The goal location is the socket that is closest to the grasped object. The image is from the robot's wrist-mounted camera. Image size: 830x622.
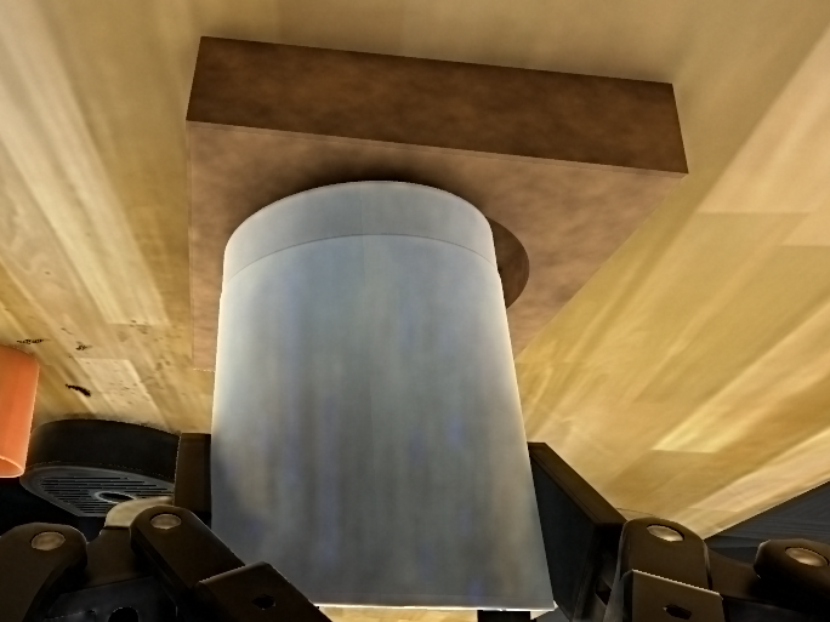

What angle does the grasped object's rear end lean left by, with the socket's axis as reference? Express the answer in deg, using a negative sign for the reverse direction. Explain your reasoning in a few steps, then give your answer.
Leading end at [353, 253]
50 mm back along its center line: [361, 451]
If it were straight, that would be at [343, 442]
The difference has a component of 18.2 px right
At about 4.58 px/mm, that's 18.2 / 4.58 = 4.0 mm
Its rear end leans asin(4.0 / 50) = 5° that way, so its leading end points left
=> -5
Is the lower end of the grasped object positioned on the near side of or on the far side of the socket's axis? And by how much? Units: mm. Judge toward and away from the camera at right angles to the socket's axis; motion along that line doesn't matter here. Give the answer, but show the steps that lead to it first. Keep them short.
Leading end at [353, 253], socket at [392, 282]
Gap along the axis ≈ 5.2 mm
Pushed straight in, it lands at [354, 236]
Its miss has a component of 47.1 px to the near side
Scale that way ≈ 2.22 px/mm
Offset = 47.1 / 2.22 = 21.2 mm
=> 21.2 mm to the near side
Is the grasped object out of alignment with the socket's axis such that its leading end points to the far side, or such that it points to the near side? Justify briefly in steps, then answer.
If it were straight, the grasped object would be seen about 55° from end-on
It's seen about 62° from end-on
Its rear end leans 62 - 55 = 7° to the far side, so its leading end points to the near side
=> near side
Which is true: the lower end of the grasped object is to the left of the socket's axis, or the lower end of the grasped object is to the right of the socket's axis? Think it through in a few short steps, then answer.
Leading end at [353, 253], socket at [392, 282]
Gap along the axis ≈ 5.2 mm
Pushed straight in, it lands at [354, 236]
Its miss has a component of 39.9 px left
Scale that way ≈ 3.92 px/mm
Offset = 39.9 / 3.92 = 10.2 mm
=> left
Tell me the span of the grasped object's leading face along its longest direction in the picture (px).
268
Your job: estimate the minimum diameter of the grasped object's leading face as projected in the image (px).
127
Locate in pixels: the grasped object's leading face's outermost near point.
[353, 178]
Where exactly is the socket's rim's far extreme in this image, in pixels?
[387, 342]
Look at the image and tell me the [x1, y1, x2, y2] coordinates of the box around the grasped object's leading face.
[225, 177, 491, 305]
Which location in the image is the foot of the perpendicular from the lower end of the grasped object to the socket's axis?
[391, 299]
